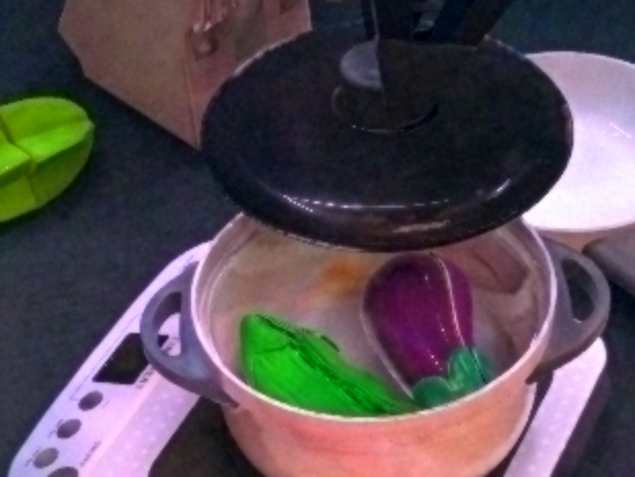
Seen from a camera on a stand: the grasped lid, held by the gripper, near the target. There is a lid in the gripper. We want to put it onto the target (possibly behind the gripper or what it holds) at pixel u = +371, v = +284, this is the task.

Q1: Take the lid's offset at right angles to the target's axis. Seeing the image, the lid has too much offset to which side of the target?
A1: The right

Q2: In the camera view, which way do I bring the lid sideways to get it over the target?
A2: To the left

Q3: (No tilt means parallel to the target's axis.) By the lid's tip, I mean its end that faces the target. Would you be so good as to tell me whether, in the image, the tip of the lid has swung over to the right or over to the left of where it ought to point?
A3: It has swung 2° over to the left.

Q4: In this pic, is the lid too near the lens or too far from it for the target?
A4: Too far

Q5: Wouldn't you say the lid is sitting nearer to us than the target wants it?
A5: No
